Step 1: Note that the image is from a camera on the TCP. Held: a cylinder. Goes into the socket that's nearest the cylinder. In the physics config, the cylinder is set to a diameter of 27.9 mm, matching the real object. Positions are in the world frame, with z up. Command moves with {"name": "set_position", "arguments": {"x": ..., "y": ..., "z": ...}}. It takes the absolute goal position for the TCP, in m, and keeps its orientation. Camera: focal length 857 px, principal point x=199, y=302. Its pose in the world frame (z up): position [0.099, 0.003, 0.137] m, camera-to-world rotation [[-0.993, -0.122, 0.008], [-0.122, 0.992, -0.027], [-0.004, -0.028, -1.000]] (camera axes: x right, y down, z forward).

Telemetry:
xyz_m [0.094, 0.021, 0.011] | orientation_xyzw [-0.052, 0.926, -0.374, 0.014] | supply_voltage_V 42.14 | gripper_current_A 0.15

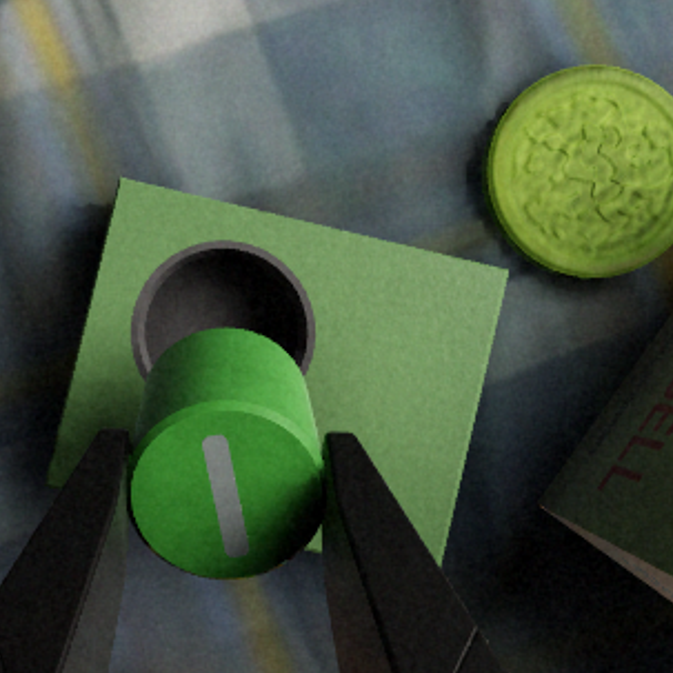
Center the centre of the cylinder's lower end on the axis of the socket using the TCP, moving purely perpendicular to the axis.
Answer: {"name": "set_position", "arguments": {"x": 0.095, "y": 0.009, "z": 0.011}}
